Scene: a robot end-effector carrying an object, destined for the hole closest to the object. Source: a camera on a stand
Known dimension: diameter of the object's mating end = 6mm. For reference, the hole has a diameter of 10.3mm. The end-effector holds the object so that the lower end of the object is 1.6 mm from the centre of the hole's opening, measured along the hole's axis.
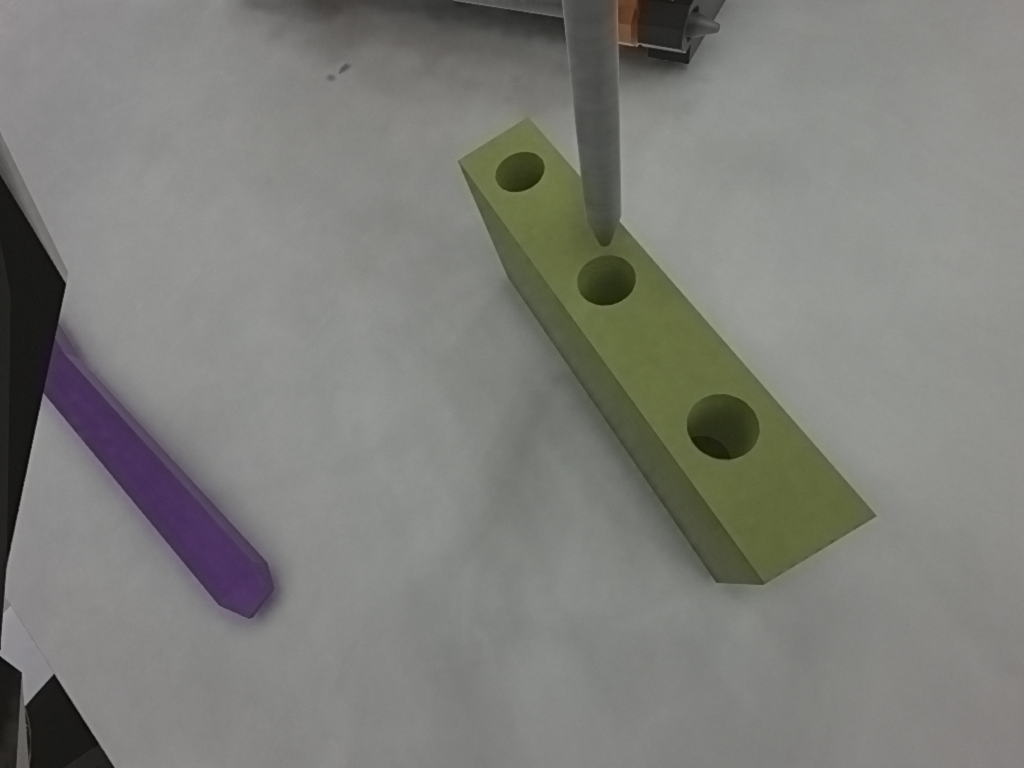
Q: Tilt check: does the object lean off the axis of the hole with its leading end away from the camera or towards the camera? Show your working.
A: If it were straight, the object would be seen about 36° from end-on
It's seen about 41° from end-on
Its upper end leans 41 - 36 = 5° away from the camera, so its leading end points towards the camera
So: Towards
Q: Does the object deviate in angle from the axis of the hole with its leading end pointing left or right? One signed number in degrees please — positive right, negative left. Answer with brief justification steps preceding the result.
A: Leading end at (605, 243)
30 mm back along its center line: (594, 83)
If it were straight, that would be at (590, 98)
The difference has a component of 5.7 px right
At about 8.15 px/mm, that's 5.7 / 8.15 = 0.7 mm
Its upper end leans asin(0.7 / 30) = 1° that way, so its leading end points left
So: -1
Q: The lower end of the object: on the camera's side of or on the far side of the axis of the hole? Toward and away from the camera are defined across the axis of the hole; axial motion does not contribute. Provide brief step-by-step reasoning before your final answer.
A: Leading end at (605, 243), hole at (606, 280)
Gap along the axis ≈ 1.6 mm
Pushed straight in, it lands at (605, 248)
Its miss has a component of 31.5 px away from the camera
Scale that way ≈ 4.73 px/mm
Offset = 31.5 / 4.73 = 6.7 mm
So: Far side
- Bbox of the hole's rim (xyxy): [577, 255, 635, 305]
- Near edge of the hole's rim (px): (608, 305)
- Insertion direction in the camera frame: [0.23, 0.35, 0.91]
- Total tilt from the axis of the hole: 5 degrees
